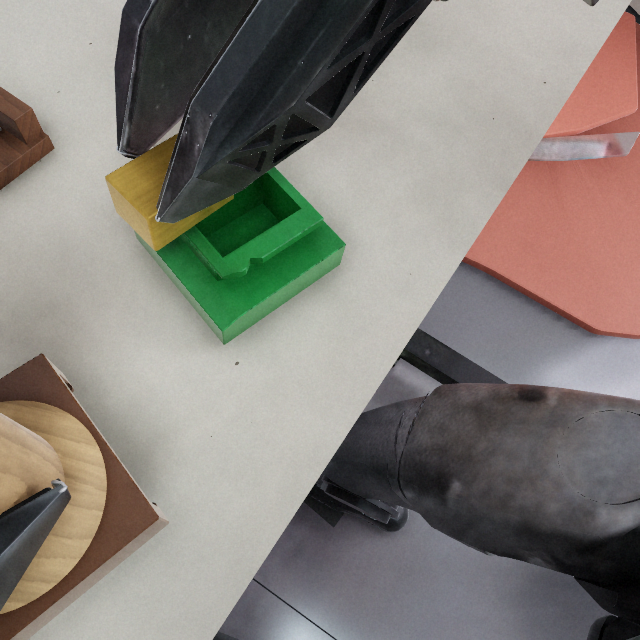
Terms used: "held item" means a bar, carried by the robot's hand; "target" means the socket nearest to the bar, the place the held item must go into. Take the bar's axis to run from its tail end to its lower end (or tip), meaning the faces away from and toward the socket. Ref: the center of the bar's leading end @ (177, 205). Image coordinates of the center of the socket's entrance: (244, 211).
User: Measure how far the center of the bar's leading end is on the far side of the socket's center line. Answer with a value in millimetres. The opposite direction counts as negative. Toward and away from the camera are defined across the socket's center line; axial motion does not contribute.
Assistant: -2.5
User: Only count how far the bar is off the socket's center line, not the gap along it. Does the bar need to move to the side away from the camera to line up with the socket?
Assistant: Yes
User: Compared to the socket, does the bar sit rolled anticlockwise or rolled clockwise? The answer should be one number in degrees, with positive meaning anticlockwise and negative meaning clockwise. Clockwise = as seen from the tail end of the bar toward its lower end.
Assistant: 5.3
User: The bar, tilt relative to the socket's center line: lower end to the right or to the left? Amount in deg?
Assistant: 1.6° left
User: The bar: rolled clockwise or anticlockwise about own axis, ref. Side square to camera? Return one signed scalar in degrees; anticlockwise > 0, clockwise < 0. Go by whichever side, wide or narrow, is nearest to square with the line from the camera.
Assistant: 32.2
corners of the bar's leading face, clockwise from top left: (115, 212), (195, 161), (235, 198), (156, 253)
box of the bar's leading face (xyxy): [115, 161, 235, 253]
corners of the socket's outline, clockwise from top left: (184, 213), (263, 168), (302, 208), (222, 258)
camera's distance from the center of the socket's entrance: 15.1 cm
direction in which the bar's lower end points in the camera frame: [-0.15, 0.41, 0.90]
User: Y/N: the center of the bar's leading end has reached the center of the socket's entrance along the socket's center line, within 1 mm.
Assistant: no
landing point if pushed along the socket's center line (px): (180, 223)
